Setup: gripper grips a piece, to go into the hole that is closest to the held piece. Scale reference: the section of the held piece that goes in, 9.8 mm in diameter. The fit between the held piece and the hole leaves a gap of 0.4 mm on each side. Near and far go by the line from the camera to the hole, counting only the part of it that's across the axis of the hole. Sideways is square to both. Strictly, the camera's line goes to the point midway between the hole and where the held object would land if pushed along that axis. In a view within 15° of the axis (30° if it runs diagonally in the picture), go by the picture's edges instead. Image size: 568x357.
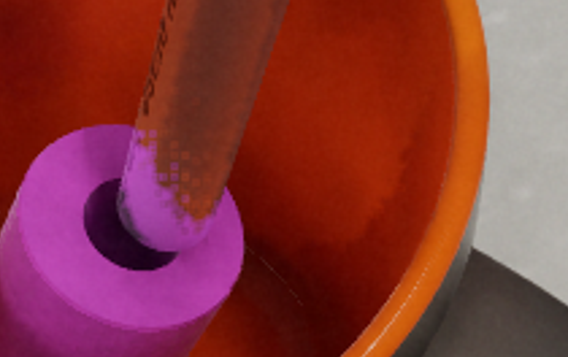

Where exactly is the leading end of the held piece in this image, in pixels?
[165, 211]
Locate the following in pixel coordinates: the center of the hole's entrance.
[134, 224]
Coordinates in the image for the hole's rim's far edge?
[156, 186]
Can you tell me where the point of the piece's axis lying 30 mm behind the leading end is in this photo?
[213, 46]
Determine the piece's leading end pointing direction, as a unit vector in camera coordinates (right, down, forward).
[-0.25, 0.33, 0.91]
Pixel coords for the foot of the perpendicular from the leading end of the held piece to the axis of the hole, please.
[141, 211]
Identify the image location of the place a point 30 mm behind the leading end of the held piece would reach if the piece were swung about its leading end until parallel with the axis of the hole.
[260, 42]
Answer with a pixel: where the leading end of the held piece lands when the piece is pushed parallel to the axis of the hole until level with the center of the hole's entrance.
[158, 223]
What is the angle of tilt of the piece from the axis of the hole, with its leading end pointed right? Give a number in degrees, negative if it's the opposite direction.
6
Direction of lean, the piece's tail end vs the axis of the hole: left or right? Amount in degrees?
left, 6°
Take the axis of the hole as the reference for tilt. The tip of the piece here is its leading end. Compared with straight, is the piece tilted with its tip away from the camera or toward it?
It's tilted with its tip away from the camera.
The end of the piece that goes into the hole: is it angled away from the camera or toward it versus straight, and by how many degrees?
Away from the camera, 6°
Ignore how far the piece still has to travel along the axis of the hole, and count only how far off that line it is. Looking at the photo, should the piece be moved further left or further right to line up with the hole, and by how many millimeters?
Further left, 2.0 mm
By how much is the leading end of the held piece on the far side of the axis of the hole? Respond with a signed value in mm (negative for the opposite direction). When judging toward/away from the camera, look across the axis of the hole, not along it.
1.5
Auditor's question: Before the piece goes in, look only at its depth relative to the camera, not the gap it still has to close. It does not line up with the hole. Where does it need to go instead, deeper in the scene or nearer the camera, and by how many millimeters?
Nearer the camera, 1.5 mm
